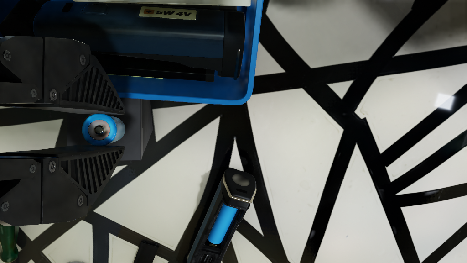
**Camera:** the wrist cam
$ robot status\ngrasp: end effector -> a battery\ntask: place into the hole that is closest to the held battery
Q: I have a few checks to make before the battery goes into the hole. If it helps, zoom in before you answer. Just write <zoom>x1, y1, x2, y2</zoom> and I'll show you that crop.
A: <zoom>30, 60, 160, 190</zoom>
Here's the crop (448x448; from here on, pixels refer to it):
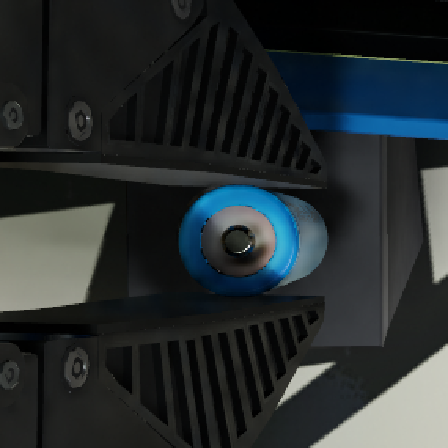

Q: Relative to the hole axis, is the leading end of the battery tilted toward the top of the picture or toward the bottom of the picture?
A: down

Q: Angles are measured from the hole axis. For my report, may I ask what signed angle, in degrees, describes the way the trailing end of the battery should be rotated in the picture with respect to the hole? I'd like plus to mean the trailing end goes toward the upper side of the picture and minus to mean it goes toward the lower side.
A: -3.8°

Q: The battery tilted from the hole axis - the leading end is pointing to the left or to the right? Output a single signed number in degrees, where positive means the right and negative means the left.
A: -1.0

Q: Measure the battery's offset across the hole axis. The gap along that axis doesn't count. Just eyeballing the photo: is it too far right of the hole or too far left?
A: It's too far right.

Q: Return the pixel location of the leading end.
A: (283,238)

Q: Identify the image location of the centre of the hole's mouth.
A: (233,236)

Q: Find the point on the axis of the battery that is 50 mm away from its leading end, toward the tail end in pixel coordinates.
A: (252,240)

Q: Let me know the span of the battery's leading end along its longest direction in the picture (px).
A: 90 px

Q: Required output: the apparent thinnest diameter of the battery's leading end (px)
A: 85 px

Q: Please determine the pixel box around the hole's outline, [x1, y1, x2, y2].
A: [176, 182, 289, 289]

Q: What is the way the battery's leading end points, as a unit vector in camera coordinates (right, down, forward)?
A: [-0.23, -0.01, 0.97]

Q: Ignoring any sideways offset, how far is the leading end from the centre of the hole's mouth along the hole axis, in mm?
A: Unclear from nearly end-on: probably 0 to 30 mm. A side view would help.

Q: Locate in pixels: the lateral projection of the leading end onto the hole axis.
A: (223,240)

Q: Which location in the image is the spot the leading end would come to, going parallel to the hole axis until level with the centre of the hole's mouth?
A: (290,234)
